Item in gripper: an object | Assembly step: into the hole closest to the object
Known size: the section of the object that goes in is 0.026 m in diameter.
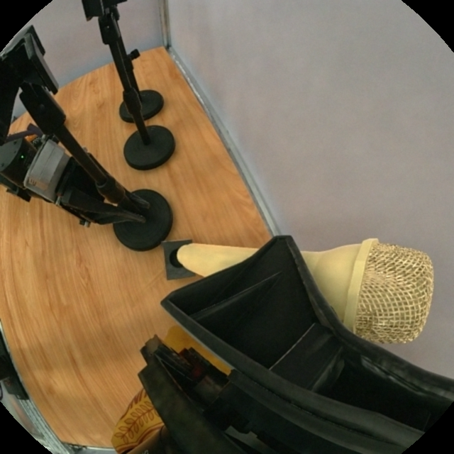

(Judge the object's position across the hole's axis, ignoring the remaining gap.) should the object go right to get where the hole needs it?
no
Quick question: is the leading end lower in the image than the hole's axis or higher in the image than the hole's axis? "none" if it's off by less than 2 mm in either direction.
Higher
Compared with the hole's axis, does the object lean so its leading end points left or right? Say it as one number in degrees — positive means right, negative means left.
-10
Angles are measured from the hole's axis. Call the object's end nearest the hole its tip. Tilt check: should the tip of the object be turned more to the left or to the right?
right
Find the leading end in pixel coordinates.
(186, 255)
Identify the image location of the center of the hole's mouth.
(178, 258)
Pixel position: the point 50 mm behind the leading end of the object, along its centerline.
(205, 260)
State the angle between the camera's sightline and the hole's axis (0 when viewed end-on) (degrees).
13 degrees
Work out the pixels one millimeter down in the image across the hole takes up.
0.7
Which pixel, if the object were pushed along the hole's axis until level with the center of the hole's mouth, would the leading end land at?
(181, 252)
